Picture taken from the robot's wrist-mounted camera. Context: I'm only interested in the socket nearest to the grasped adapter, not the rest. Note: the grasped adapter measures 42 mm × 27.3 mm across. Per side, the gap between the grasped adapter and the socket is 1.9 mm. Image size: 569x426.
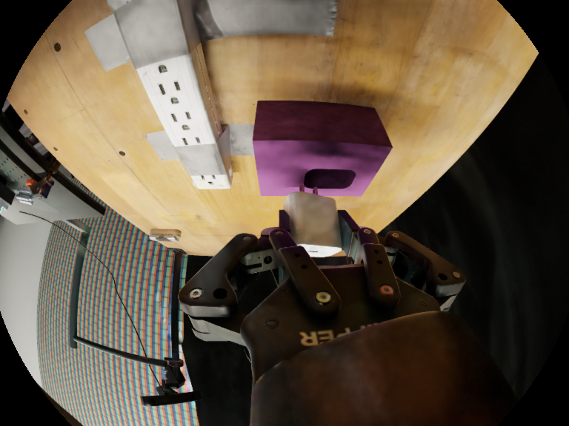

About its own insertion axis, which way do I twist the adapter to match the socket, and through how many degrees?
Counterclockwise, through 20 degrees.
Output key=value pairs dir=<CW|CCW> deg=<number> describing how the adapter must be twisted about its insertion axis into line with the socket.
dir=CCW deg=20
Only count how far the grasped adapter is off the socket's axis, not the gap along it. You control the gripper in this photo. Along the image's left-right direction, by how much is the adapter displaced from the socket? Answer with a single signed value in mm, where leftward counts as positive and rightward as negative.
+19 mm
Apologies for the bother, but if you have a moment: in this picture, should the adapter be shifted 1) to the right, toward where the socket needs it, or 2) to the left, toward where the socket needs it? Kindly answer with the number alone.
1
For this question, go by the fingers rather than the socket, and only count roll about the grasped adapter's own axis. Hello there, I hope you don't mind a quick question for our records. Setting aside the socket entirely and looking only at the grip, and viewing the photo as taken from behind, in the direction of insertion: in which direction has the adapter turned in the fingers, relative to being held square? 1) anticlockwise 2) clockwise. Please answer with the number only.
2
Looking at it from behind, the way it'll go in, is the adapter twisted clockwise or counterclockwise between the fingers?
clockwise
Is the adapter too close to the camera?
Yes.
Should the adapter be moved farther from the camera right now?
Yes
